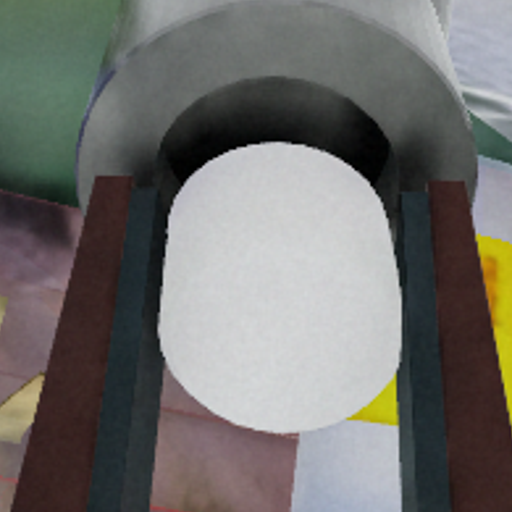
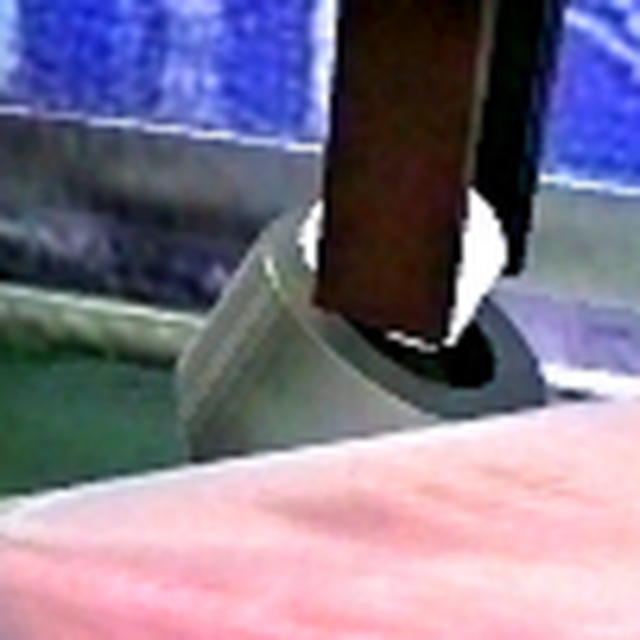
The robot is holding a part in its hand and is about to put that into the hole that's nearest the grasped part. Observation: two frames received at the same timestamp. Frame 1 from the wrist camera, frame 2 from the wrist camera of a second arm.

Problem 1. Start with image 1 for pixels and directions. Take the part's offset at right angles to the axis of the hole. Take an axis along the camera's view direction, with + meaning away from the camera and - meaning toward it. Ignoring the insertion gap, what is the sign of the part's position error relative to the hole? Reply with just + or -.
+
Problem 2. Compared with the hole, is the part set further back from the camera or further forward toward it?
Further back
